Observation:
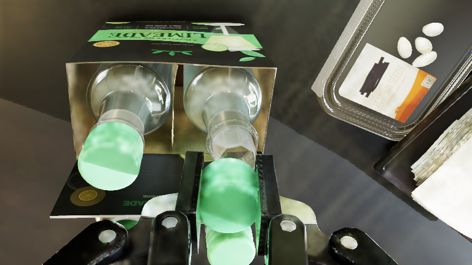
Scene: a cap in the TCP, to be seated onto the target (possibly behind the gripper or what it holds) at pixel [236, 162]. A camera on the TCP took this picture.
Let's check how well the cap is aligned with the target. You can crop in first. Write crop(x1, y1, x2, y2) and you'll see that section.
crop(170, 110, 290, 230)
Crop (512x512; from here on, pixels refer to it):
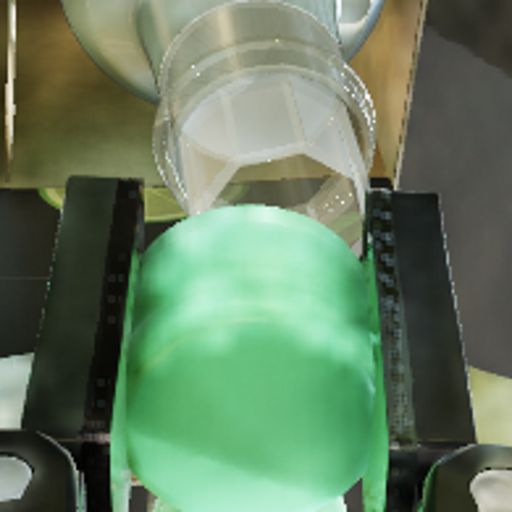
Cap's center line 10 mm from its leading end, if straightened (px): (259, 370)
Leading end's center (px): (248, 308)
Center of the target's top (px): (284, 223)

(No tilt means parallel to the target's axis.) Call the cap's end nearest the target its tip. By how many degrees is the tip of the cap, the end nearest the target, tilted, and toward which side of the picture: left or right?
6° to the right

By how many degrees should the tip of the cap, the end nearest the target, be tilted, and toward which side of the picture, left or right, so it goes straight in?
6° to the left

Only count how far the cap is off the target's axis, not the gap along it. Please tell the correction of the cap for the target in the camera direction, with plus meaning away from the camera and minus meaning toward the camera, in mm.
-3 mm
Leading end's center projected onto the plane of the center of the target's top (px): (240, 258)
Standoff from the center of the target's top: 0.9 cm
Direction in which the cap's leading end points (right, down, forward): [-0.02, -0.47, 0.88]
